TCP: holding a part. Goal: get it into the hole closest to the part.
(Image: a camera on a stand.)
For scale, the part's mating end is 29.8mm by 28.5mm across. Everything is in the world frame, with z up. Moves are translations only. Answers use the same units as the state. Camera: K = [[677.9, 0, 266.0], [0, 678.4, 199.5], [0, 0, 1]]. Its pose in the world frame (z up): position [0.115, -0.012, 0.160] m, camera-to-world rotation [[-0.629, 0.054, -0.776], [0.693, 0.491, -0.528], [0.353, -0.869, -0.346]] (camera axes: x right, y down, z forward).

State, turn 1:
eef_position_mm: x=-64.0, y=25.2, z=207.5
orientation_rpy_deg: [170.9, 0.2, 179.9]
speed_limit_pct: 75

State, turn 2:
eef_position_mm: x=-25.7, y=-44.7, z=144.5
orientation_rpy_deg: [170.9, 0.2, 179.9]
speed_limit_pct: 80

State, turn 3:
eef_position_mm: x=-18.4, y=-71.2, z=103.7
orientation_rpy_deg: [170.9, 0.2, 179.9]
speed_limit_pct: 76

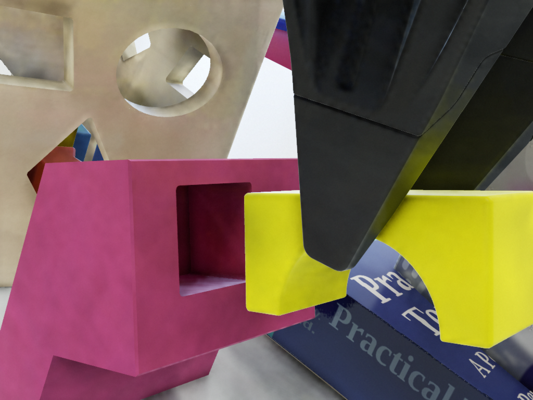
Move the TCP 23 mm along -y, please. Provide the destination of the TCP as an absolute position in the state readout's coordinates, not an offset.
x=-18.4, y=-94.2, z=103.7
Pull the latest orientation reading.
[170.9, 0.2, 179.9]
